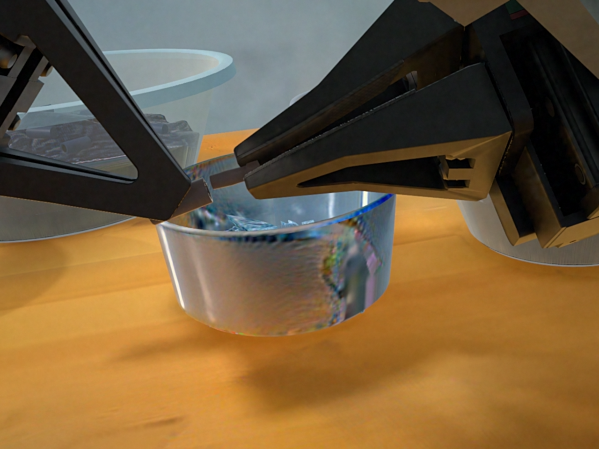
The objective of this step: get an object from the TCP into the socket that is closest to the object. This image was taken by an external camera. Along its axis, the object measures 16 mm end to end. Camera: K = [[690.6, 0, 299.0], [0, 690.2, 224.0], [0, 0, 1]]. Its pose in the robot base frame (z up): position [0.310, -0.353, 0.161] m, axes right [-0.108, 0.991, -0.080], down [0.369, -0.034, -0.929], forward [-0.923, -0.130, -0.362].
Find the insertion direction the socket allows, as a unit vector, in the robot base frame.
[0.24, -0.94, -0.25]
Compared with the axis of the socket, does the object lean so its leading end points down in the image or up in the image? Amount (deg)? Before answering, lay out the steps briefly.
Leading end at [211, 182]
10 mm back along its center line: [241, 174]
If it were straight, that would be at [241, 171]
The difference has a component of 2.8 px down in the image
At about 3.17 px/mm, that's 2.8 / 3.17 = 0.9 mm
Its tail end leans asin(0.9 / 10) = 5° that way, so its leading end points up in the image
Final answer: 5° up
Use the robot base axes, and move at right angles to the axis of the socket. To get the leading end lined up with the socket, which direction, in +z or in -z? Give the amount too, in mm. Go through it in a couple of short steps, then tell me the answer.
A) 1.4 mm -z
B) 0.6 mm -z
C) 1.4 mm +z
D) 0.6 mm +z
Move down in the image ≈ 1.7 mm, along [0.21, 0.31, -0.93]
Move away from the camera ≈ -0.6 mm, along [-0.95, -0.17, -0.28]
z: 1.7 × -0.93 + -0.6 × -0.28 = -1.4 mm
Final answer: A
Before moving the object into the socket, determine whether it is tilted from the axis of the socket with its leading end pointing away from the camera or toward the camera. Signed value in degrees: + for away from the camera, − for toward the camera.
3
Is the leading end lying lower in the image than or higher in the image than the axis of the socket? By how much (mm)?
1.7 mm higher
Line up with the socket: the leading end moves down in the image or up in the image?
Down
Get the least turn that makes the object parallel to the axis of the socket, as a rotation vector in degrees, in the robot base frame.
[4, 0, 5]
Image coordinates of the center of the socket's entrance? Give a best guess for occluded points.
[207, 189]
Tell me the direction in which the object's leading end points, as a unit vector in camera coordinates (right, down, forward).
[-0.96, 0.27, 0.04]
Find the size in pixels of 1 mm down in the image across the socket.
3.2
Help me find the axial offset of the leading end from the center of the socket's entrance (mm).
1.9
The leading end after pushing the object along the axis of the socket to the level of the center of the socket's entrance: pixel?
[205, 184]
